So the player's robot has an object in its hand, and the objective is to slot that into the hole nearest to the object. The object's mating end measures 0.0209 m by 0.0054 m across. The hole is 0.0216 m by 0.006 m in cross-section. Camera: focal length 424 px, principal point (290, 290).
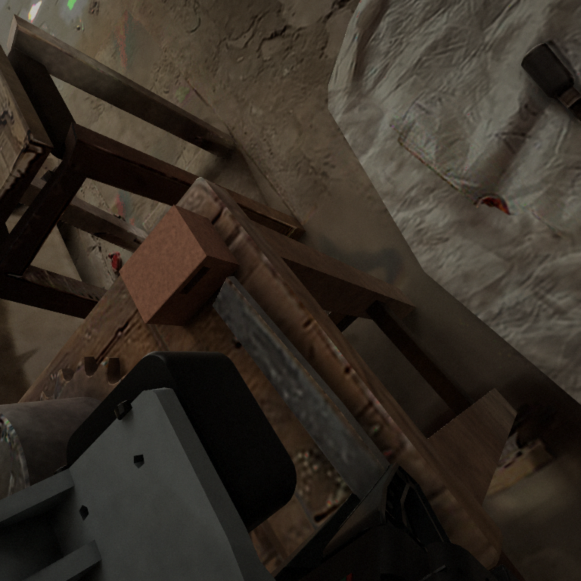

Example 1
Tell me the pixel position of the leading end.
(222, 289)
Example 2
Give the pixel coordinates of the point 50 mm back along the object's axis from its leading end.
(278, 360)
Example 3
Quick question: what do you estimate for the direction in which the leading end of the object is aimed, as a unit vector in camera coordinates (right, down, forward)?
[-0.61, -0.69, 0.38]
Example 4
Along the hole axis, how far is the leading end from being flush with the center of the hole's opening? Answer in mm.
14.5 mm
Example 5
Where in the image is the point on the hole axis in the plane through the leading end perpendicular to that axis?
(206, 300)
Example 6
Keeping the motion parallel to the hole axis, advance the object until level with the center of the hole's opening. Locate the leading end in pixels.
(210, 270)
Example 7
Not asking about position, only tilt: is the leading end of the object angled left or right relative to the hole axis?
left
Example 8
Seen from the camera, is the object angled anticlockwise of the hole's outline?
Yes
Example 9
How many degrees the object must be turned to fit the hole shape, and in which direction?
14° clockwise
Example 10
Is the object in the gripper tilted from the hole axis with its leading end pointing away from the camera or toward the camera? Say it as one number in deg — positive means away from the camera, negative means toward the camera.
-1
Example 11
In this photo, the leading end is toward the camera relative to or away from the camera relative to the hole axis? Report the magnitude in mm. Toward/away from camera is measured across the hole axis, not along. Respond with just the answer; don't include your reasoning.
toward, 1.4 mm
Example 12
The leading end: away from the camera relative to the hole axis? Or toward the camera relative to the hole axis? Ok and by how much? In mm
toward, 1.4 mm
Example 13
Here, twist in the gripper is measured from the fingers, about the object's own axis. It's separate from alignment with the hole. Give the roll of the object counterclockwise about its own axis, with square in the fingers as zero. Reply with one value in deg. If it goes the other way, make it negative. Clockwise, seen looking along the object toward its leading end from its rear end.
14
